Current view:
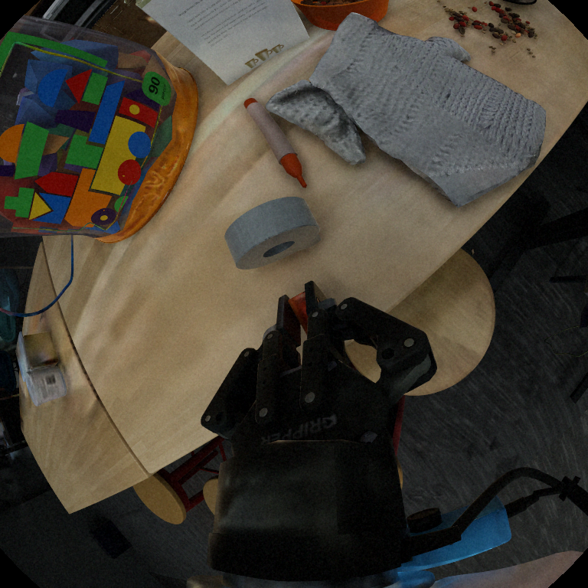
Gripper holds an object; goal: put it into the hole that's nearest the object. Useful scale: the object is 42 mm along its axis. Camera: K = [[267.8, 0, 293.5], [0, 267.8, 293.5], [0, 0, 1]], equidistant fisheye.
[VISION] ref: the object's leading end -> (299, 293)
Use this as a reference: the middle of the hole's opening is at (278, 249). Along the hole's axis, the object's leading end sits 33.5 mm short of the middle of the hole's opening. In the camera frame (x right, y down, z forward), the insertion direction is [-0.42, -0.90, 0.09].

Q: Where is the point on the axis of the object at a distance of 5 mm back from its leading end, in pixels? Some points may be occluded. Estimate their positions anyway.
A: (302, 299)

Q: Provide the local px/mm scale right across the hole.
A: 1.4

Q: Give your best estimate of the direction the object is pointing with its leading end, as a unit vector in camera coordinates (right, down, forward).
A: [-0.47, -0.88, -0.03]

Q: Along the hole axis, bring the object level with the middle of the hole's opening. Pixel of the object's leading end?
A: (280, 253)

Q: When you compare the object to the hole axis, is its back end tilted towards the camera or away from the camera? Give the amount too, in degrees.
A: away, 7°

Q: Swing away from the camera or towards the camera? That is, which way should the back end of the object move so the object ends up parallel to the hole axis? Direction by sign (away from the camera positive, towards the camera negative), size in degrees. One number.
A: -7

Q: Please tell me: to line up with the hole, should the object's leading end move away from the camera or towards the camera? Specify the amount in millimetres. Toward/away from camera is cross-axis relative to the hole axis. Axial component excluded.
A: Unclear from this view: somewhere between 22.0 mm towards and 11.0 mm towards. A closer look or another angle would help.
